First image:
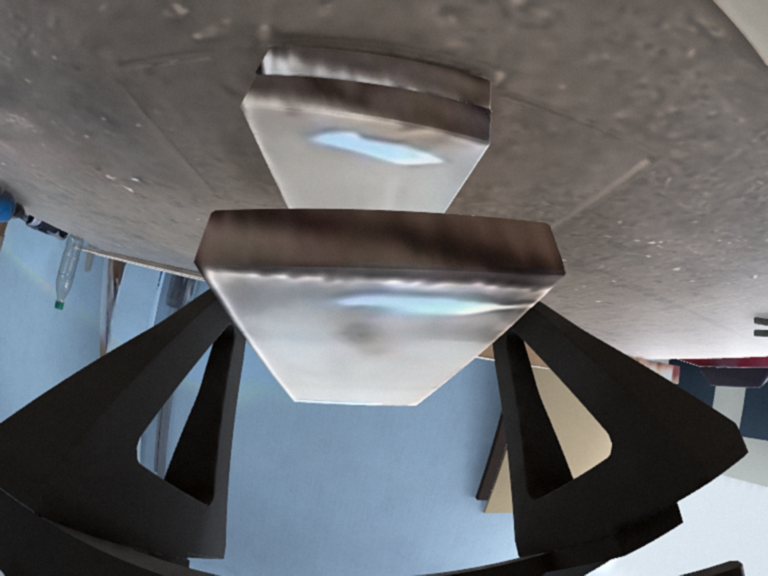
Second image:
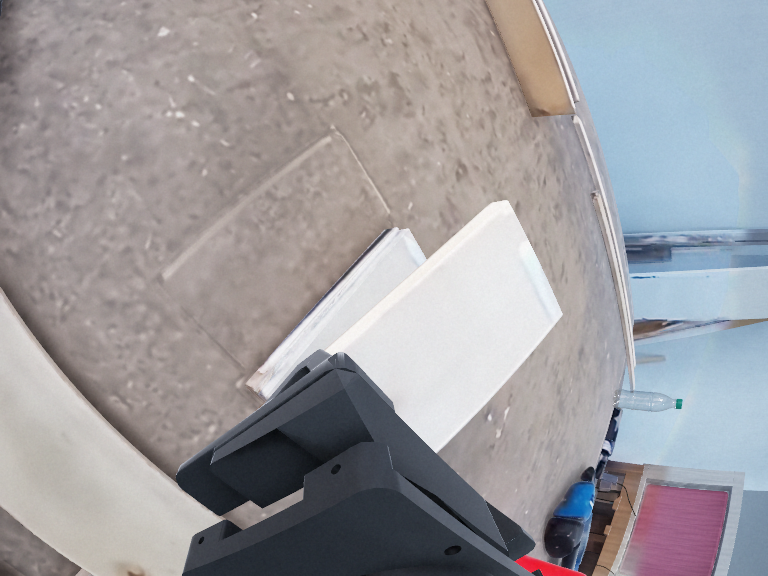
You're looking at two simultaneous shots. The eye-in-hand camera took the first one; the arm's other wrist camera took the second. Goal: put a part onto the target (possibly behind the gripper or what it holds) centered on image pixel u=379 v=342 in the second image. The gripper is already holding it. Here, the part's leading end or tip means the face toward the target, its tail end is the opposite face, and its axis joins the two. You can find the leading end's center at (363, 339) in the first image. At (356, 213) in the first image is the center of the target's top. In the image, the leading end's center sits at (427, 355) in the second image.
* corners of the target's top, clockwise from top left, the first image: (231, 101), (491, 145), (410, 264), (304, 242)
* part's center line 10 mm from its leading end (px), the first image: (362, 362)
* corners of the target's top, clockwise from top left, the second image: (409, 226), (453, 305), (345, 469), (264, 396)
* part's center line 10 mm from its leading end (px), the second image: (437, 360)
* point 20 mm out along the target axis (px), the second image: (401, 345)
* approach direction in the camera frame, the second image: [-0.70, 0.03, 0.72]
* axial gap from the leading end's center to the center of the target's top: 59.1 mm
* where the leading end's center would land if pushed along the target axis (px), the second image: (352, 345)
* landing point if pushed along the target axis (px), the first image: (390, 206)
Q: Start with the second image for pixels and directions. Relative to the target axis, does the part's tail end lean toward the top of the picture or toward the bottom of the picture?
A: down
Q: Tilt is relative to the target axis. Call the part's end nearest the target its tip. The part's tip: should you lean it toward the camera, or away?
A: toward
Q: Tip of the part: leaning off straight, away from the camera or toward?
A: Away
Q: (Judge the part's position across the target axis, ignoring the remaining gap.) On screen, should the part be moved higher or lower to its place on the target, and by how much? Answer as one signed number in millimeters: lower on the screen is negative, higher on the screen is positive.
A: +4.0 mm
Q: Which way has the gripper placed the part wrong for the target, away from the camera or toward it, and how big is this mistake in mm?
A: Toward the camera, 22.4 mm.
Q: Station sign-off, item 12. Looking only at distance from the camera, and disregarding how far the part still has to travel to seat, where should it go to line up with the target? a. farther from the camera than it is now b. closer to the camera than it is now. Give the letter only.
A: a
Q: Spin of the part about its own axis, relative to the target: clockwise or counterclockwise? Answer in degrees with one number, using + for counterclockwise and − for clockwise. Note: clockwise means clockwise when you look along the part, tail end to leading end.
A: -1
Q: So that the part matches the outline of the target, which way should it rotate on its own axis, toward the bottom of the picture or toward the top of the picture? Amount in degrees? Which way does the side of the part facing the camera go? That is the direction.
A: down, 1°
